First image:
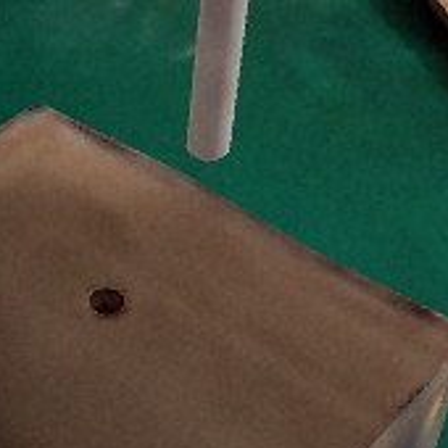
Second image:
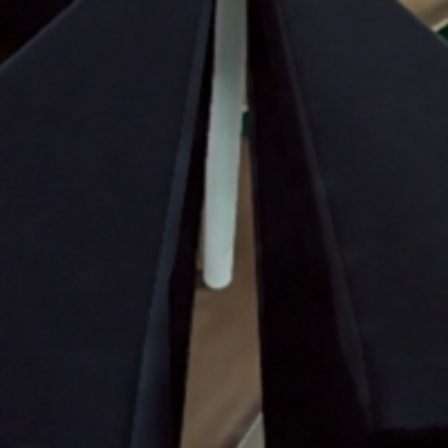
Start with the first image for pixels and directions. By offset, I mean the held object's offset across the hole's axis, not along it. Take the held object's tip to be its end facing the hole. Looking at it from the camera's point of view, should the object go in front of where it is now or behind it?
front

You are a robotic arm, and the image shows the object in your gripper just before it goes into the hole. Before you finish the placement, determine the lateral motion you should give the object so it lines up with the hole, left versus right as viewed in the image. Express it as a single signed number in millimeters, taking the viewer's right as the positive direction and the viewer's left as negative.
-10.0 mm
